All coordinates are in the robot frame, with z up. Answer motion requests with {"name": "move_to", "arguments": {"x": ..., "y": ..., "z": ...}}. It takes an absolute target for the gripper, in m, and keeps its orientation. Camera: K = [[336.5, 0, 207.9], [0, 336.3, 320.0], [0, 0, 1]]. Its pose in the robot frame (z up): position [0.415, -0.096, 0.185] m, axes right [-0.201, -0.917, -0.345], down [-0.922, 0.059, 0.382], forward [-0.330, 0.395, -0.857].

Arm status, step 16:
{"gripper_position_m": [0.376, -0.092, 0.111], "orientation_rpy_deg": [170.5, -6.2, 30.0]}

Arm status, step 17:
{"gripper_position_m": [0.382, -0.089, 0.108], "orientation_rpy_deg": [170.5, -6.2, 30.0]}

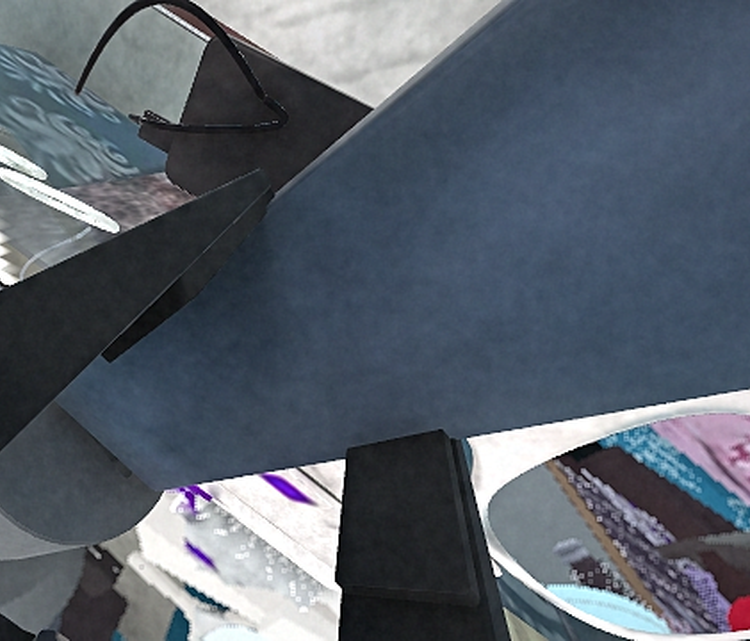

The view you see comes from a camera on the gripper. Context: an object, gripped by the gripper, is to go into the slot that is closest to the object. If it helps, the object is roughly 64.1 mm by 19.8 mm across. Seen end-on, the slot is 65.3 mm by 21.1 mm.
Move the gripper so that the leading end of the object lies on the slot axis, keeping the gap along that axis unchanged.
{"name": "move_to", "arguments": {"x": 0.391, "y": -0.085, "z": 0.104}}
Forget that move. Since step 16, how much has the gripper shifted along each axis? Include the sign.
[0.006, 0.003, -0.003]
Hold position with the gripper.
{"name": "move_to", "arguments": {"x": 0.382, "y": -0.089, "z": 0.108}}
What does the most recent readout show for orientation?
[170.5, -6.2, 30.0]
